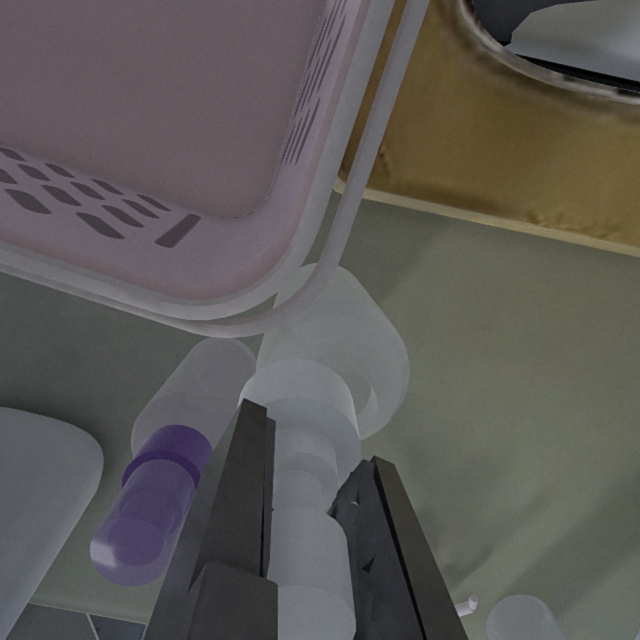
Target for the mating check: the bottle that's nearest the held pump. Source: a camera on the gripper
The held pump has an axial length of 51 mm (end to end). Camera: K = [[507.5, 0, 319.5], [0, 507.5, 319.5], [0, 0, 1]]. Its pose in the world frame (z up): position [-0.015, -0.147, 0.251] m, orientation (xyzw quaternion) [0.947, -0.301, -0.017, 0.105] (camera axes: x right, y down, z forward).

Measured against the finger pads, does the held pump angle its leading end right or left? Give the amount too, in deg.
1° right
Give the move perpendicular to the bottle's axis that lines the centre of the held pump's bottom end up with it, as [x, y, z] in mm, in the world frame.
[5.5, -10.1, 0.0]
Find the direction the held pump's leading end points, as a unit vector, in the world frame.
[0.14, 0.17, -0.98]
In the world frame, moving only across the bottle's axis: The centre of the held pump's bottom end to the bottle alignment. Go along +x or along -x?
+x
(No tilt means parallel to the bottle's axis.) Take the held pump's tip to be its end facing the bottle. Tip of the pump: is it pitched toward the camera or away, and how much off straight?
Toward, 12°
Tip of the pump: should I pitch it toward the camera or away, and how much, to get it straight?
Away, 12°
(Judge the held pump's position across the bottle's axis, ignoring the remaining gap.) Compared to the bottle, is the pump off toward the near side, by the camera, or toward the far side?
Toward the near side, 6 mm.
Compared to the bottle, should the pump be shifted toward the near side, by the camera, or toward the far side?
Toward the far side, 6 mm.
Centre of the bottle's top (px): (335, 389)
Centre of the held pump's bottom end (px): (296, 408)
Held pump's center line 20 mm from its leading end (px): (293, 471)
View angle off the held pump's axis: 34°
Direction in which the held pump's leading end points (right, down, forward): [-0.01, -0.41, 0.91]
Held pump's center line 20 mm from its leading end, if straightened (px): (294, 451)
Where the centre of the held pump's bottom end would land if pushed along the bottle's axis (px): (297, 371)
